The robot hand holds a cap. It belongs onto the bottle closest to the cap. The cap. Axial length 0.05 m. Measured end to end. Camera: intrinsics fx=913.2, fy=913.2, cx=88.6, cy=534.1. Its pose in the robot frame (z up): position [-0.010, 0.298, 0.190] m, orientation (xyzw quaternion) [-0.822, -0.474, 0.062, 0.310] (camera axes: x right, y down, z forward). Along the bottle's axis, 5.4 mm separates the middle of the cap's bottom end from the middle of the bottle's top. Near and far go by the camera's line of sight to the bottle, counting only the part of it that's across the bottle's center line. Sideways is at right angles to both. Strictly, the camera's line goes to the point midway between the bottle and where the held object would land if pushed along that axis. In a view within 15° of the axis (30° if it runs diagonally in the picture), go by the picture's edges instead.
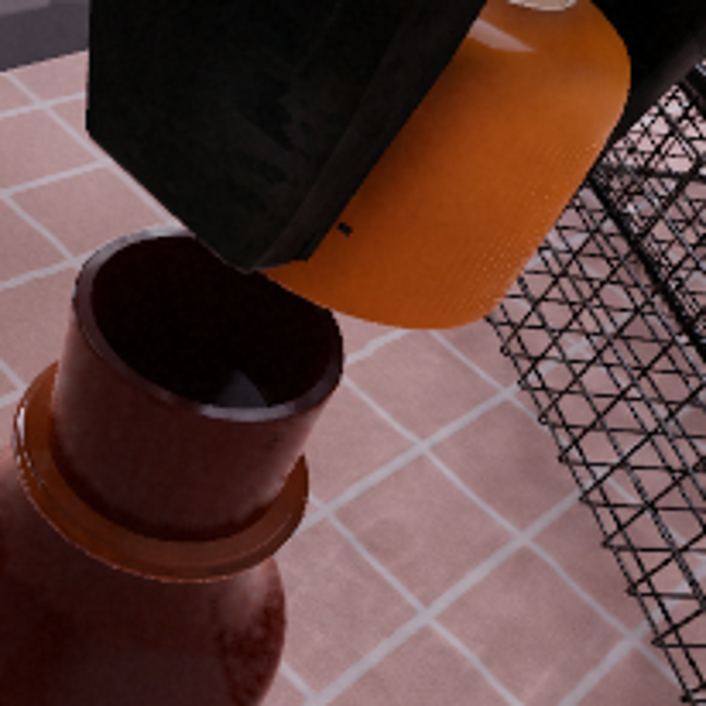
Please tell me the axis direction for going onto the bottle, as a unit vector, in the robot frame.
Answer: [0.00, 0.00, -1.00]

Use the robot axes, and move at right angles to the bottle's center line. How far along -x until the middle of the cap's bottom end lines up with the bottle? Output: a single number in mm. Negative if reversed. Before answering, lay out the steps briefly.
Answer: Move right ≈ -6.8 mm, along [0.82, 0.57, 0.00]
Move to the far side ≈ -13.7 mm, along [-0.57, 0.82, 0.00]
x: -6.8 × 0.82 + -13.7 × -0.57 = 2.2 mm
=> -2.2

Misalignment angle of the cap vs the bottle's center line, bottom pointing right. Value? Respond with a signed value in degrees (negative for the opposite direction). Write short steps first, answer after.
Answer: Bottom at [341, 214]
10 mm back along its center line: [398, 110]
If it were straight, that would be at [391, 111]
The difference has a component of 6.6 px right
At about 12.16 px/mm, that's 6.6 / 12.16 = 0.5 mm
Its rear end leans asin(0.5 / 10) = 3° that way, so its bottom points left
=> -3

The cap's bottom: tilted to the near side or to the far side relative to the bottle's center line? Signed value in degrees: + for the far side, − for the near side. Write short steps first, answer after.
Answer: If it were straight, the cap would be seen about 60° from end-on
It's seen about 64° from end-on
Its rear end leans 64 - 60 = 4° to the far side, so its bottom points to the near side
=> -4

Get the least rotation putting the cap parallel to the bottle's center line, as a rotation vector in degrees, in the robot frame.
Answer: [5, 0, 0]

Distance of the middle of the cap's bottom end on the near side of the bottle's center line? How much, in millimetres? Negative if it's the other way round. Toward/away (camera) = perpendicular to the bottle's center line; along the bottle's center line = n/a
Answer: -13.7

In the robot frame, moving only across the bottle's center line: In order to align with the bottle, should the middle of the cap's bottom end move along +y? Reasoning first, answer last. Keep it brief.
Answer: Move right ≈ -6.8 mm, along [0.82, 0.57, 0.00]
Move to the far side ≈ -13.7 mm, along [-0.57, 0.82, 0.00]
y: -6.8 × 0.57 + -13.7 × 0.82 = -15.1 mm
=> no

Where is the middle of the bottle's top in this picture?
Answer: [213, 316]

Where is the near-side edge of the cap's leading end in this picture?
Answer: [308, 304]

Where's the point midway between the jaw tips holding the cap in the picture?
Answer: [349, 173]

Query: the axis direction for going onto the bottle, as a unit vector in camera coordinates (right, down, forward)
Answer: [-0.19, 0.57, 0.80]

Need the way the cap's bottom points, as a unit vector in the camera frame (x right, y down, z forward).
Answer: [-0.27, 0.59, 0.76]

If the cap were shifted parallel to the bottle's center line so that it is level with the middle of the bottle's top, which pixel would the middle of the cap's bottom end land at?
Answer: [318, 261]
